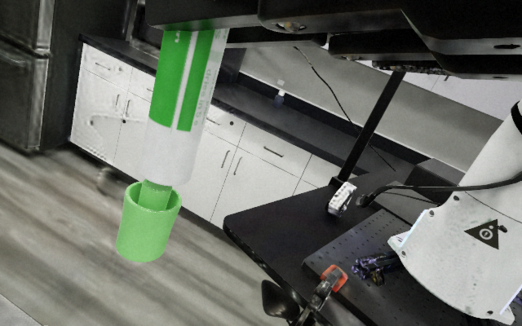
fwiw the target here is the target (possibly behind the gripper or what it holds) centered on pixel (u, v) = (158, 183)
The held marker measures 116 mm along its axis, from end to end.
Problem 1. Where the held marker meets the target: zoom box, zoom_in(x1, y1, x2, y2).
zoom_in(100, 80, 250, 230)
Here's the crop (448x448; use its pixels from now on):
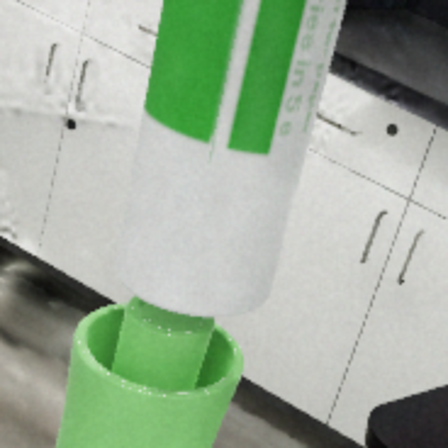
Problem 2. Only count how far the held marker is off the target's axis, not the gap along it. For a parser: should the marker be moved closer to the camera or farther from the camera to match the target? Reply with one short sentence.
It should be moved closer to the camera.
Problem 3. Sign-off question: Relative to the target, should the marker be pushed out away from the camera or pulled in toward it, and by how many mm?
In toward the camera, 2 mm
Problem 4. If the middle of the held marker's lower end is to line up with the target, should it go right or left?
Left
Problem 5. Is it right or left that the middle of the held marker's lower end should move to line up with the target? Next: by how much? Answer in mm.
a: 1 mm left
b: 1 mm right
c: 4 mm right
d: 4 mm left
a
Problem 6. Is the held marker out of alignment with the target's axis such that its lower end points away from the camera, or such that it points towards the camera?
Towards
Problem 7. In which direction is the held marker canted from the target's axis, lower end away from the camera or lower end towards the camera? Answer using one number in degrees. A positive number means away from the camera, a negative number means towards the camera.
-2
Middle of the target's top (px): (172, 310)
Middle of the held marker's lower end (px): (193, 281)
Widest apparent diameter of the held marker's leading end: 158 px
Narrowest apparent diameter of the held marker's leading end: 69 px
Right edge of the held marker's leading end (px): (269, 297)
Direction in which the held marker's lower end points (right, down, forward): [-0.30, 0.89, 0.34]
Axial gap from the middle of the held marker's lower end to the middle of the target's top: 3 mm
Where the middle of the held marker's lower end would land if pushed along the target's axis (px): (186, 306)
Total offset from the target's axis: 2 mm
